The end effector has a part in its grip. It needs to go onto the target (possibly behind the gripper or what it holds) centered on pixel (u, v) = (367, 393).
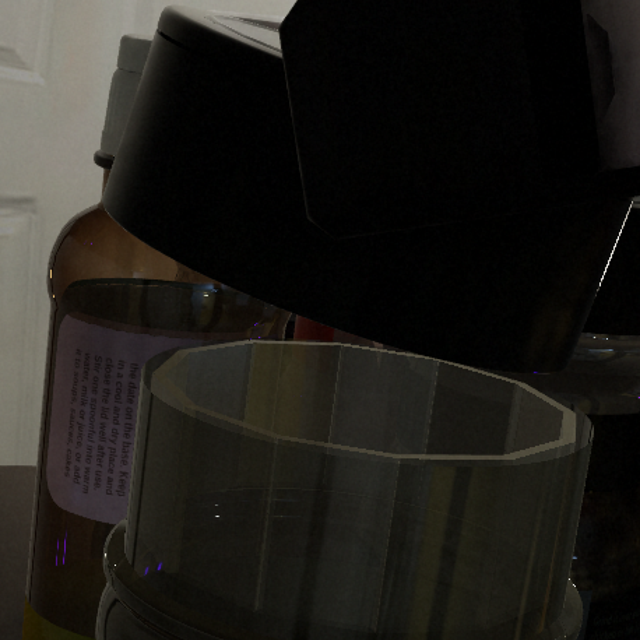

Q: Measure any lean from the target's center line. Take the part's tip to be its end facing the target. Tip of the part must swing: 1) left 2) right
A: 2
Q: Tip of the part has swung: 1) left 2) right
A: 1
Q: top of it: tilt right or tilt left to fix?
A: left
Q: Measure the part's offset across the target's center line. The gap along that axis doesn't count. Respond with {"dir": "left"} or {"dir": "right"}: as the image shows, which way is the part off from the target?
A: {"dir": "left"}
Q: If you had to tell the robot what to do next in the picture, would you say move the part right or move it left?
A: I'd say move it right.
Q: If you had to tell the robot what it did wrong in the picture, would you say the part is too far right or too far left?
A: I'd say it's too far left.
